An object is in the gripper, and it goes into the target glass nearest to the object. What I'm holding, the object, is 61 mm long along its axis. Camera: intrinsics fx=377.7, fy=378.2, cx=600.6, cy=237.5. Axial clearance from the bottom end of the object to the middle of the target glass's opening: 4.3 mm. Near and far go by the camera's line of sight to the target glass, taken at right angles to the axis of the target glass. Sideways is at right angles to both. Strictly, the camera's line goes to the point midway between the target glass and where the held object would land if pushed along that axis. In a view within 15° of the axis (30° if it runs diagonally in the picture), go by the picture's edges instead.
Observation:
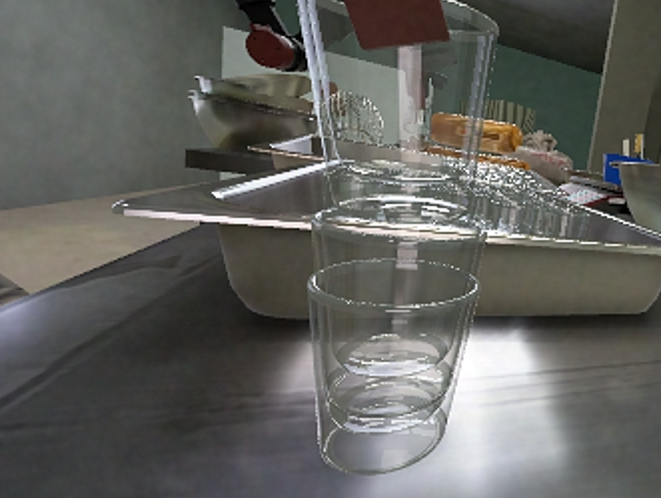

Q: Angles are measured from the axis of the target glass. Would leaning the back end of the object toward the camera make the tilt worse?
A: Yes
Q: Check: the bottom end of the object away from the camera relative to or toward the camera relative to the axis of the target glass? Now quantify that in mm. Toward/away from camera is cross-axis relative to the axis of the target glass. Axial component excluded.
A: Hard to tell from this view: somewhere between 6.0 mm toward and 10.0 mm away. I'd look again from closer, or from another side.
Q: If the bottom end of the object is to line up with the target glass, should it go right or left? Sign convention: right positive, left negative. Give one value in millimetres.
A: 0.5
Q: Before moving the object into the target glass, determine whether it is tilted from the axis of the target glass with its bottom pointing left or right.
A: right
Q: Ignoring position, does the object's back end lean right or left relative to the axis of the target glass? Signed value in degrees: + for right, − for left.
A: -5.0
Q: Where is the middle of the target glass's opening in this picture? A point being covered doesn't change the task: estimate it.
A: [407, 222]
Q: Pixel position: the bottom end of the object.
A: [407, 208]
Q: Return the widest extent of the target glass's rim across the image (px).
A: 163 px
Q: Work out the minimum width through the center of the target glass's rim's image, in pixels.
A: 26 px
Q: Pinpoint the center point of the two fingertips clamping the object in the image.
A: [421, 55]
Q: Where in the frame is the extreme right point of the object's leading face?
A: [469, 210]
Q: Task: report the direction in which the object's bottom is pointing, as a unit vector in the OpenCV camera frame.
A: [-0.13, 0.95, 0.28]
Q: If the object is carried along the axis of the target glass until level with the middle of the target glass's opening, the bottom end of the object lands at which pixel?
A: [406, 221]
